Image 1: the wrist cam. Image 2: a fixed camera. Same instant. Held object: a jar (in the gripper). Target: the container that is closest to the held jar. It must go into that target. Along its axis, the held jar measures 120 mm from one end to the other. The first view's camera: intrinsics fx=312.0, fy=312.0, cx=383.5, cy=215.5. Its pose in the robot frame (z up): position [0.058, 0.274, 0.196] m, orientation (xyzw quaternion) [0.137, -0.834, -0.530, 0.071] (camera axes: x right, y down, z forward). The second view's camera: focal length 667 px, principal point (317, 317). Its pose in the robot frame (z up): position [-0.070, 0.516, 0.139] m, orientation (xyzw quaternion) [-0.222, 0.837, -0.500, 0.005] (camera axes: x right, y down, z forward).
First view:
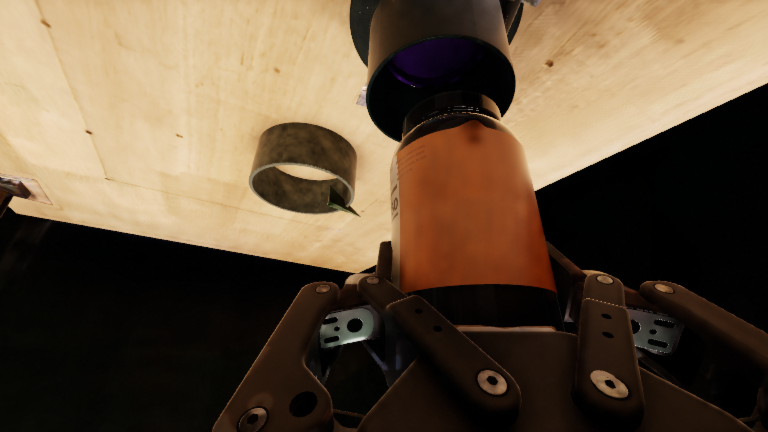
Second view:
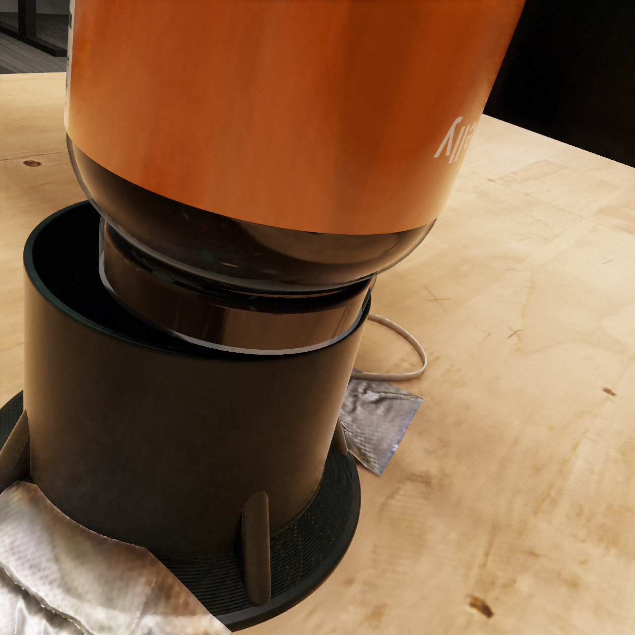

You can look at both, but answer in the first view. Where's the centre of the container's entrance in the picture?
(438, 103)
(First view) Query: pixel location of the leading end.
(449, 128)
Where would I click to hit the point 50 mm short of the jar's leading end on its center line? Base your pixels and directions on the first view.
(458, 204)
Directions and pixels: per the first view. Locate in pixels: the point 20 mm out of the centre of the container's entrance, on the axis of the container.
(440, 132)
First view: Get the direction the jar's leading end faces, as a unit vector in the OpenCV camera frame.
[0.01, -0.90, 0.43]
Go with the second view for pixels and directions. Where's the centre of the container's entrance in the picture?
(207, 259)
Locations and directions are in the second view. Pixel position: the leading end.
(236, 277)
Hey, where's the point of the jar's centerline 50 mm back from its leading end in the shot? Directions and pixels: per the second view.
(285, 32)
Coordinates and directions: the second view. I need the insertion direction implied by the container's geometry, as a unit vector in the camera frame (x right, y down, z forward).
[-0.21, 0.84, 0.50]
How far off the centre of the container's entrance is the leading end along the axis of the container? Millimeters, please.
4.7 mm
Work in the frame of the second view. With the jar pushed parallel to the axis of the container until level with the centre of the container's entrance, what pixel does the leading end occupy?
(232, 296)
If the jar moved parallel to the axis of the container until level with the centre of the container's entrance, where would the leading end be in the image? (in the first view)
(449, 122)
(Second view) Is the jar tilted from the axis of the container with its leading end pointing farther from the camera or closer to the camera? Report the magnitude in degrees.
0°
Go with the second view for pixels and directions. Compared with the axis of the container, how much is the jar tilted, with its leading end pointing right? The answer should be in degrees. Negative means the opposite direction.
-1
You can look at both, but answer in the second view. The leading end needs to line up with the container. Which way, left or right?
Left
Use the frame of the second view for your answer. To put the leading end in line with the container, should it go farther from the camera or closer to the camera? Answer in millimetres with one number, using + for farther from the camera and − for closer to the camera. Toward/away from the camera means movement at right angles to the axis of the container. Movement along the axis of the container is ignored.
+15.3
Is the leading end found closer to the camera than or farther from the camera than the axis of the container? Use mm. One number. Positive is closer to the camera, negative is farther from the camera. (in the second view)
+15.3
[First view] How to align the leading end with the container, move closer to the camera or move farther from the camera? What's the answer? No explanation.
Closer
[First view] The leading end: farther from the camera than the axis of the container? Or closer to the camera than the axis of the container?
Farther
